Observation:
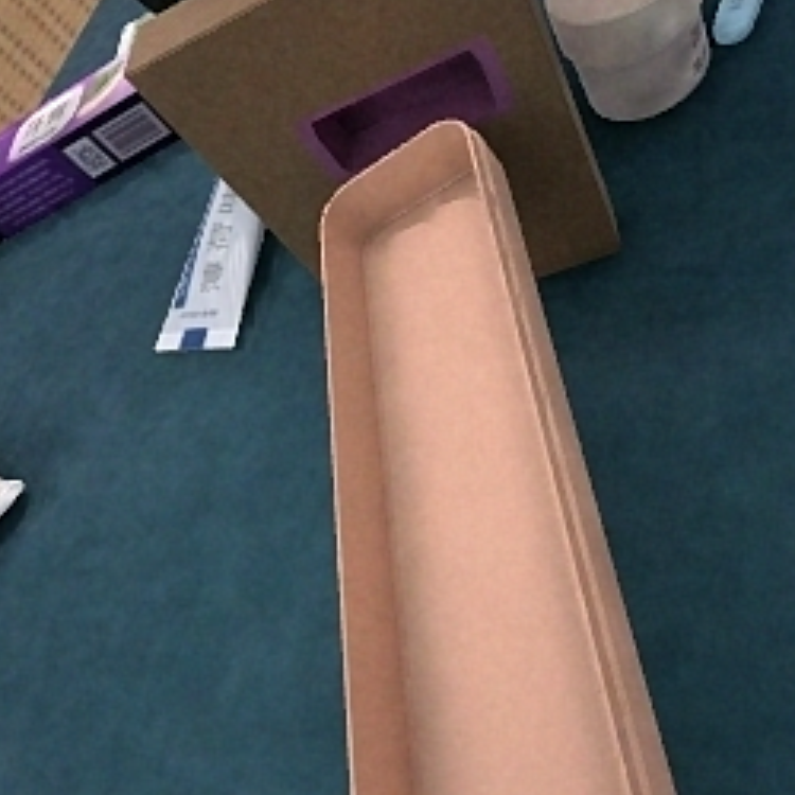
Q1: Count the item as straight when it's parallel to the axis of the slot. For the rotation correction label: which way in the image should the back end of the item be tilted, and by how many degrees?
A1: Left, 5°
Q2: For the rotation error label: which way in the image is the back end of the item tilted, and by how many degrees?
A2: Right, 5°
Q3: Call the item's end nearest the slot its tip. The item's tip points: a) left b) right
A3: a
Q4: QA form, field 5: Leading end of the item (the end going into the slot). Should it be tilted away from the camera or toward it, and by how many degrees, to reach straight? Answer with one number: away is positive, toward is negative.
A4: -2°
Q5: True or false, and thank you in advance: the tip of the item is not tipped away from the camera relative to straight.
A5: False
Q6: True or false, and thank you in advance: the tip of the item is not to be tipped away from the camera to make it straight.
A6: True
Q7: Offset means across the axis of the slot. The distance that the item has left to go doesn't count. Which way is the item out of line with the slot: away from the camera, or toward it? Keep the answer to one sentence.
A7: It is out of line away from the camera.
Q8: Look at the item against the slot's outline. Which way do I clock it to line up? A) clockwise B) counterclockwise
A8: A
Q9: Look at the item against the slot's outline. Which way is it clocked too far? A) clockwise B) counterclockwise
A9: B
